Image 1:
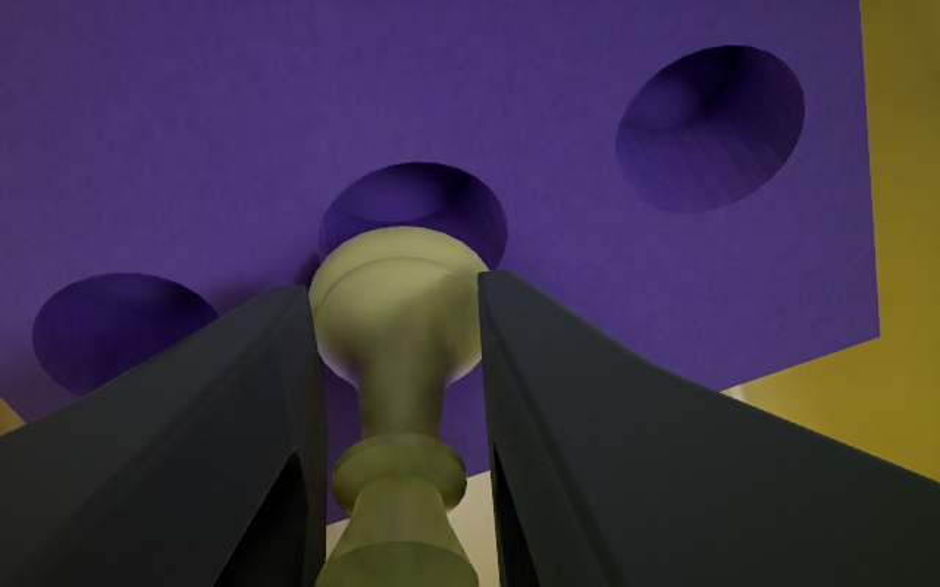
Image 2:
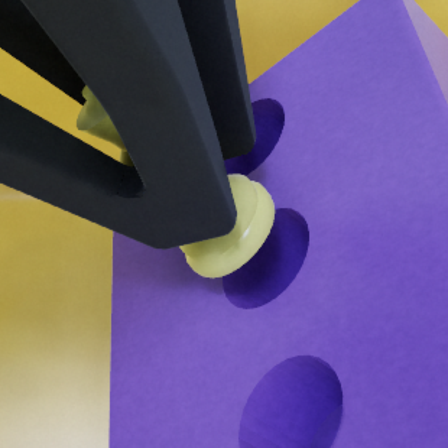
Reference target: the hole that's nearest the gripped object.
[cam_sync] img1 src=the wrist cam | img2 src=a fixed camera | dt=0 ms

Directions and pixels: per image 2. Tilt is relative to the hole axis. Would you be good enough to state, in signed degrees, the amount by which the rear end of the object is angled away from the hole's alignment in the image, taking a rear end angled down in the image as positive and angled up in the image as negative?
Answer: -5°
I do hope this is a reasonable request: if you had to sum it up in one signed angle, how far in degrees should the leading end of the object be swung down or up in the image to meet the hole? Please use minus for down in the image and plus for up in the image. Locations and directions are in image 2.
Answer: +5°
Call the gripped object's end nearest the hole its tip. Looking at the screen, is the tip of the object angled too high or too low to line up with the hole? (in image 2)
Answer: Too low
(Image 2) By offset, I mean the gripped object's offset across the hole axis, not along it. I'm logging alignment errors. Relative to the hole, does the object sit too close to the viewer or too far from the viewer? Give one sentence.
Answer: It sits too far from the viewer.
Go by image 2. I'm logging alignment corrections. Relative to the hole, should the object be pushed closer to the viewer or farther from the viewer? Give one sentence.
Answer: It should be pushed closer to the viewer.
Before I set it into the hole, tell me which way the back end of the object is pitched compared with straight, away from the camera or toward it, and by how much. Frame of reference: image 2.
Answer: Away from the camera by 3°
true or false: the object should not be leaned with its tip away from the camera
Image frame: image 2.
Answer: false
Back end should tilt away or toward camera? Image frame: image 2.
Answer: toward
